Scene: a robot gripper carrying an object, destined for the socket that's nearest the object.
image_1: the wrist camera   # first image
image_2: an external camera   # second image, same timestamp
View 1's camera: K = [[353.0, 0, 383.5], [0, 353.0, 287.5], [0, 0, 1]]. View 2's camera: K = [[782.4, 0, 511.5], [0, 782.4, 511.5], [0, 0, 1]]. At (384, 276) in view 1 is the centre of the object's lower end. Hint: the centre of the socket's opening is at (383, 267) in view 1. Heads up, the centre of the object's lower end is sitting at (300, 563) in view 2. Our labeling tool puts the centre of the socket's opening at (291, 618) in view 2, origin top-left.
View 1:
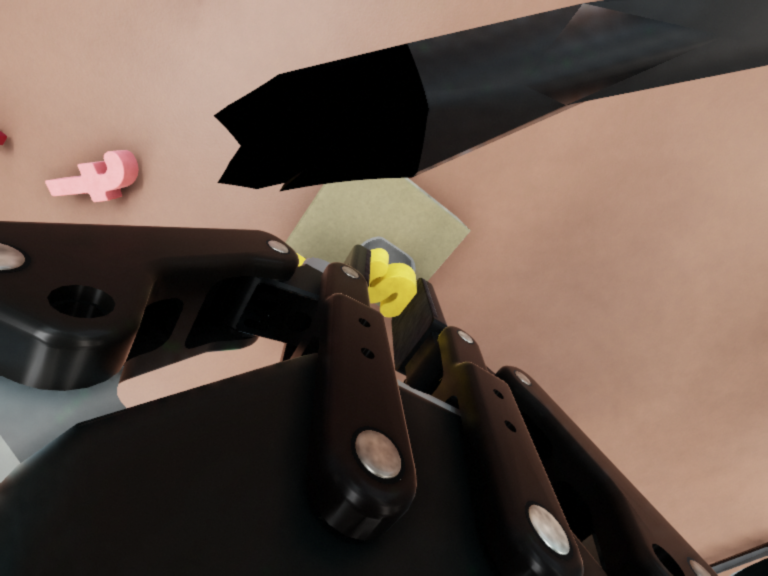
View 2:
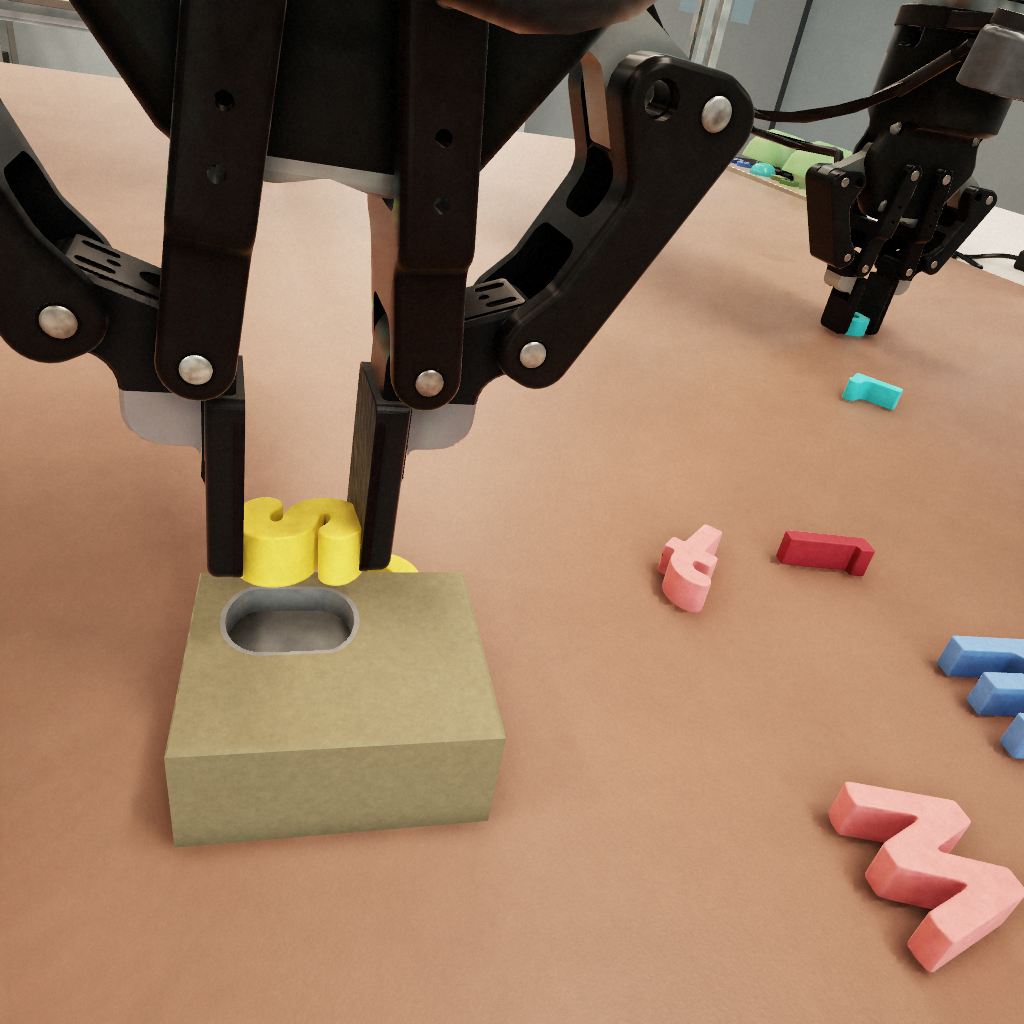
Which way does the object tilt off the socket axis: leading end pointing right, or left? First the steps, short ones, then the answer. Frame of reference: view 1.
Leading end at (384, 276)
10 mm back along its center line: (383, 289)
If it were straight, that would be at (385, 286)
The difference has a component of 2.4 px left
At about 2.66 px/mm, that's 2.4 / 2.66 = 0.9 mm
Its tail end leans asin(0.9 / 10) = 5° that way, so its leading end points right
Answer: Right
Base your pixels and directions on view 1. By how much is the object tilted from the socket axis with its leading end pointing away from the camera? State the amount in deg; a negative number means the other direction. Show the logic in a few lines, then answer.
If it were straight, the object would be seen about 23° from end-on
It's seen about 30° from end-on
Its tail end leans 30 - 23 = 7° farther from the camera, so its leading end points closer to the camera
Answer: -7
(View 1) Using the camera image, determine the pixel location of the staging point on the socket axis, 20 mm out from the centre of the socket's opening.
(385, 286)
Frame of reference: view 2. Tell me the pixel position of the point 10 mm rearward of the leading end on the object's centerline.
(300, 519)
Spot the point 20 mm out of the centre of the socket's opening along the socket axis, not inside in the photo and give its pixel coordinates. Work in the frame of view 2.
(291, 543)
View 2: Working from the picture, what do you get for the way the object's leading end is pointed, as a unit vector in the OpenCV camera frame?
[-0.11, 0.91, 0.40]
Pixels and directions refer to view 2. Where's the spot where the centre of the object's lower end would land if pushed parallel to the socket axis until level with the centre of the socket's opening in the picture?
(299, 624)
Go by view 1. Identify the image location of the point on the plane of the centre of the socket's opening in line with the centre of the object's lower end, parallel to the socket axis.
(383, 262)
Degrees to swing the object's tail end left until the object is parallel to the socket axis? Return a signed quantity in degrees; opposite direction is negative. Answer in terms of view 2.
-1
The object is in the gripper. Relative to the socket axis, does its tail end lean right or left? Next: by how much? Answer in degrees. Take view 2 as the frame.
Left, 1°
